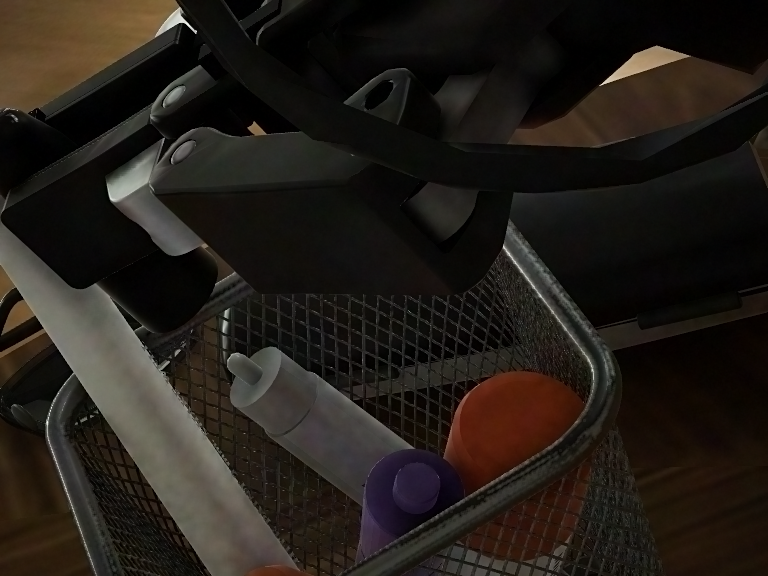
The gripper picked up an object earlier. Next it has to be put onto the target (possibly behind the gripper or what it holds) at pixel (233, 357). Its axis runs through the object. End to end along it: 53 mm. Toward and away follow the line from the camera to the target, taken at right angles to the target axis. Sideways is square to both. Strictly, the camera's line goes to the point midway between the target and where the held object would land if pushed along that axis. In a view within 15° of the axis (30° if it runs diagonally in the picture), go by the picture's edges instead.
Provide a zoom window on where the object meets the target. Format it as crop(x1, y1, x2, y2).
crop(60, 210, 330, 480)
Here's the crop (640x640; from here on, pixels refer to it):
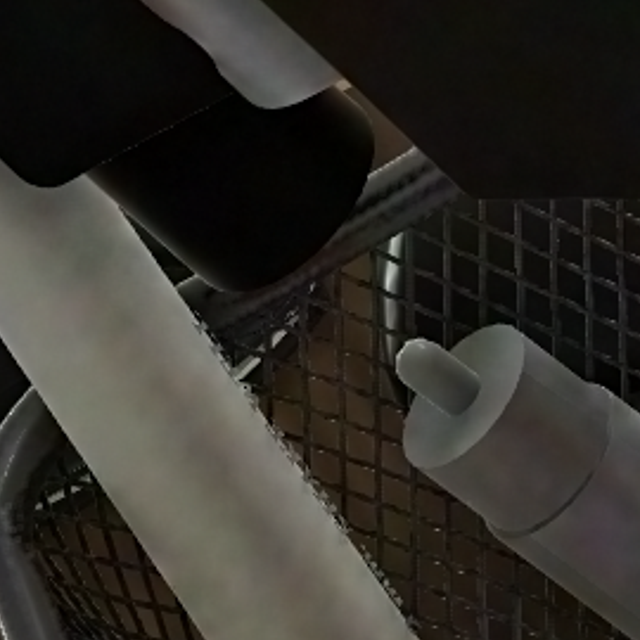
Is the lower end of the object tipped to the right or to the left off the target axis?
right
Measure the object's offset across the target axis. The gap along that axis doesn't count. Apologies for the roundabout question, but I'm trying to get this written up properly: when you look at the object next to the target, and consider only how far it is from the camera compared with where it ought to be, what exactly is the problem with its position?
It's too close to the camera
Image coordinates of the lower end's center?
(286, 197)
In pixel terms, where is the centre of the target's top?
(411, 348)
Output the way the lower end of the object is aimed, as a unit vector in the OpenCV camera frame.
[0.60, 0.56, 0.58]
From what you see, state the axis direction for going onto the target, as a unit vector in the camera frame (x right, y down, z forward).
[0.39, 0.70, 0.60]
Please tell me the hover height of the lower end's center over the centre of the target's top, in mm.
23.5
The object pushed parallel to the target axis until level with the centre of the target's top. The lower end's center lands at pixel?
(412, 396)
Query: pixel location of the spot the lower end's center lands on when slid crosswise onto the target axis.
(286, 149)
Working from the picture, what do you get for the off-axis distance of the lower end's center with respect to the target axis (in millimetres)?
6.0
